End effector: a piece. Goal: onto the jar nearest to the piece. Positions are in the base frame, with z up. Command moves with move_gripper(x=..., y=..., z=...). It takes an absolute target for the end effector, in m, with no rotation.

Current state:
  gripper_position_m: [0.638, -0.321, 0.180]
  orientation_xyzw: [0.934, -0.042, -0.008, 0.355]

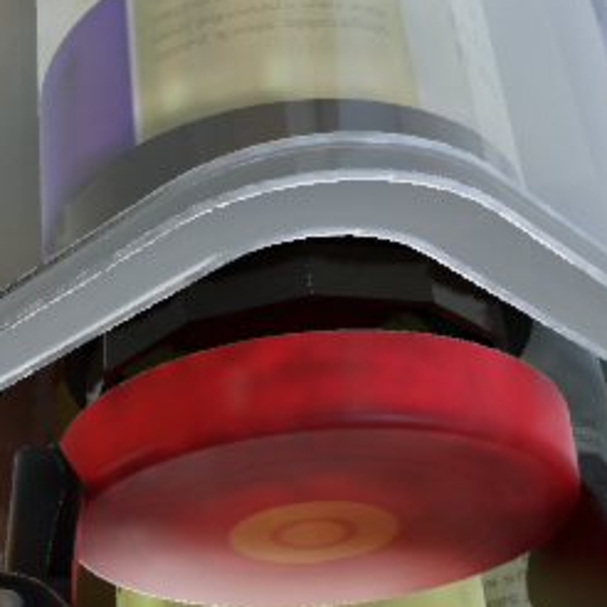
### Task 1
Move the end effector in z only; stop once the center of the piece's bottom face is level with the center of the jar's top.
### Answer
move_gripper(x=0.638, y=-0.321, z=0.171)
